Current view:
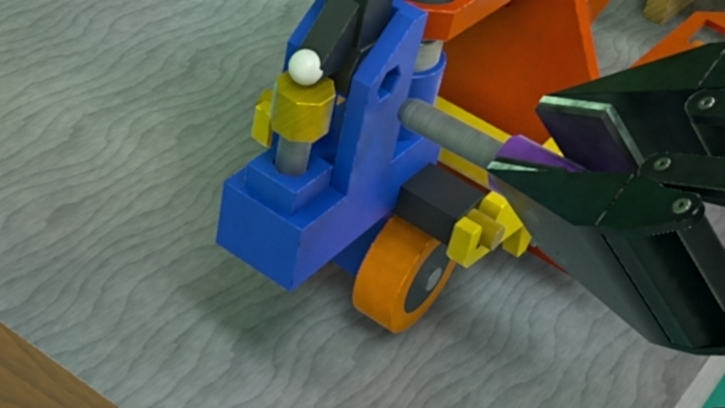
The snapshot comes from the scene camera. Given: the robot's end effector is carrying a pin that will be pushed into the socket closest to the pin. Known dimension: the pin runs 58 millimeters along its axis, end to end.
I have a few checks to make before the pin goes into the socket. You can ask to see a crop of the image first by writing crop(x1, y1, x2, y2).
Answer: crop(330, 30, 510, 210)
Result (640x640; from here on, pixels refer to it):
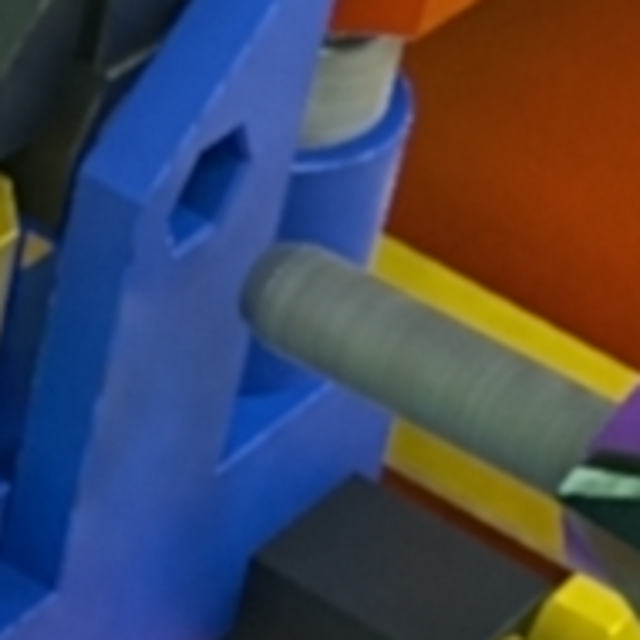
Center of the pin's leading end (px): [263, 281]
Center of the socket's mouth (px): [208, 190]
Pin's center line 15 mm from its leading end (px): [435, 372]

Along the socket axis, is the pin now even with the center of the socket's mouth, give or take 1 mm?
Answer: No
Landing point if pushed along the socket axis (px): [211, 251]
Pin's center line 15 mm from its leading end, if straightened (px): [437, 382]

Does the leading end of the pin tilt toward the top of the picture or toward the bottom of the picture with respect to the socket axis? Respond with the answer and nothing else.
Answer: Down

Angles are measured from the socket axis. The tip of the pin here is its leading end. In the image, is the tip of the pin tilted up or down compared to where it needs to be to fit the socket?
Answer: down

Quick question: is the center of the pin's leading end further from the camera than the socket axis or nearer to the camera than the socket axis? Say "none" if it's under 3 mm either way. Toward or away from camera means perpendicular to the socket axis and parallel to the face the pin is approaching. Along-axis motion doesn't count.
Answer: Further

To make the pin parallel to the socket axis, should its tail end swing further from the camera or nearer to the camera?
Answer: Further
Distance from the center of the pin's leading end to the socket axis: 7.3 mm
